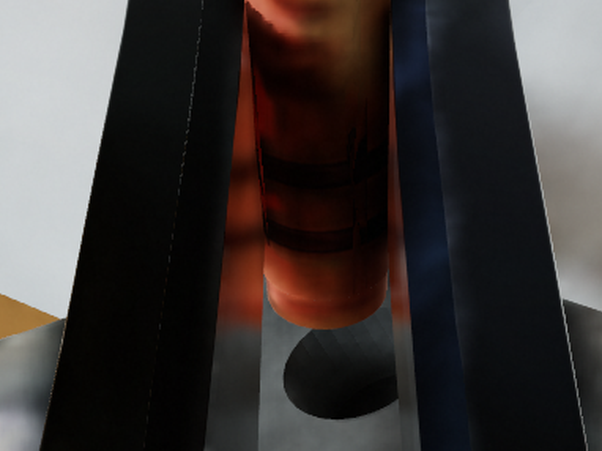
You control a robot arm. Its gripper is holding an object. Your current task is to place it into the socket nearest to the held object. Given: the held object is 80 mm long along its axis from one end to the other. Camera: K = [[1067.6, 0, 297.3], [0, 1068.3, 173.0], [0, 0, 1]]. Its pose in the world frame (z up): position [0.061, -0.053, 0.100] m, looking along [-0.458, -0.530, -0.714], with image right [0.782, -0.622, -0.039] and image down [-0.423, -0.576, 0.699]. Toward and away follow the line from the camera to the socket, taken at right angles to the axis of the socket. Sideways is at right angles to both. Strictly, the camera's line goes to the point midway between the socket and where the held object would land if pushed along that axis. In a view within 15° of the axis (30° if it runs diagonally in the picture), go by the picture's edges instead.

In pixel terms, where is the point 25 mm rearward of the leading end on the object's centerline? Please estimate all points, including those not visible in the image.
[317, 44]
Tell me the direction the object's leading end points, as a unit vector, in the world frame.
[-0.59, -0.81, 0.00]
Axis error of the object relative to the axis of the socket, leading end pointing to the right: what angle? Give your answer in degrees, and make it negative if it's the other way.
-19
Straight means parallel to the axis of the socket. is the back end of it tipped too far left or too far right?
right
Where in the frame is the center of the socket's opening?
[354, 361]
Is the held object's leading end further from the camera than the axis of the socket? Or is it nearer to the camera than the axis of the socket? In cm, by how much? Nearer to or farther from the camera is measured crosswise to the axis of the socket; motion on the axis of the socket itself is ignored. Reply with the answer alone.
further, 0.19 cm
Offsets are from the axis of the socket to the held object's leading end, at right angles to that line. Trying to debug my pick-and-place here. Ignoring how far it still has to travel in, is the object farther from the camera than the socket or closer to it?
Farther
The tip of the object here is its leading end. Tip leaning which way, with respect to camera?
Away from the camera.
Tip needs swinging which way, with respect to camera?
Toward the camera.
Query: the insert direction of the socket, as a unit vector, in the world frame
[-0.26, -0.96, 0.00]
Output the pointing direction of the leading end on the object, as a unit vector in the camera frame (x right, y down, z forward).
[0.04, 0.71, 0.70]
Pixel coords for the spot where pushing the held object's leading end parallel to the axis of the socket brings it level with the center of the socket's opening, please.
[355, 340]
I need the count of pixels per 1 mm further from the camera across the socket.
9.4
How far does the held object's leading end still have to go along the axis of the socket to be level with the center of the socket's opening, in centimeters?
0.64 cm
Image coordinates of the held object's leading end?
[327, 294]
